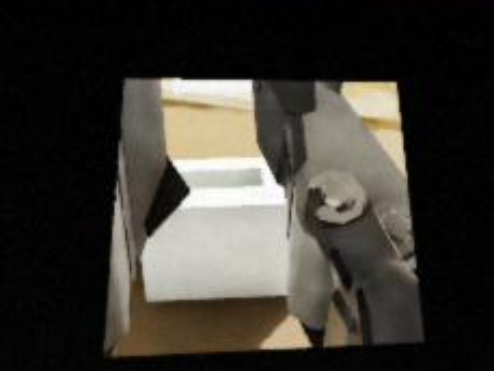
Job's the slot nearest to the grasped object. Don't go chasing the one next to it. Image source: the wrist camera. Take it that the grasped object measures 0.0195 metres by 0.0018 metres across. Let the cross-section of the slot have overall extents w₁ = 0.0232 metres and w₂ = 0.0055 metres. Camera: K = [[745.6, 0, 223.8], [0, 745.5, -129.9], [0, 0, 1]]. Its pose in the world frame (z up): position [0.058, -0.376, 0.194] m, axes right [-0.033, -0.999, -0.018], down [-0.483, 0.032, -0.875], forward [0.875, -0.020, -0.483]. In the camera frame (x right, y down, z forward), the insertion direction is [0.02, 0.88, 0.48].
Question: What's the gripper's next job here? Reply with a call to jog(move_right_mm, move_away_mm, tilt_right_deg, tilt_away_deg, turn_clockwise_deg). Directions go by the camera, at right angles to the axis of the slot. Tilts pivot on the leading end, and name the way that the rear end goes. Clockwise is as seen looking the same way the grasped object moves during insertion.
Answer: jog(-0.3, 0.1, -1, -2, -1)
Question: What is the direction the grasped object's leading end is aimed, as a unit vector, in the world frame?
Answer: [-0.03, 0.01, -1.00]
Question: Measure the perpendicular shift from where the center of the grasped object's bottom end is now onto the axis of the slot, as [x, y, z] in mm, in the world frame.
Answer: [0.1, 0.3, 0.0]
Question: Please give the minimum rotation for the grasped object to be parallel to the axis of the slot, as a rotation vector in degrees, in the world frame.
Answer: [-1, -2, 0]
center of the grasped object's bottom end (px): (214, 90)
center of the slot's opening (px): (216, 179)
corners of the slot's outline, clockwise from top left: (170, 171), (261, 167), (263, 186), (169, 190)
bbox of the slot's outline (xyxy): [169, 167, 263, 190]
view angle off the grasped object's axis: 46°
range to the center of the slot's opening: 20.2 cm
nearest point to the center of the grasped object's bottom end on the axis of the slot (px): (213, 90)
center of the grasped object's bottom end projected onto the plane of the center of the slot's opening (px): (217, 179)
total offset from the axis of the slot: 0.3 mm
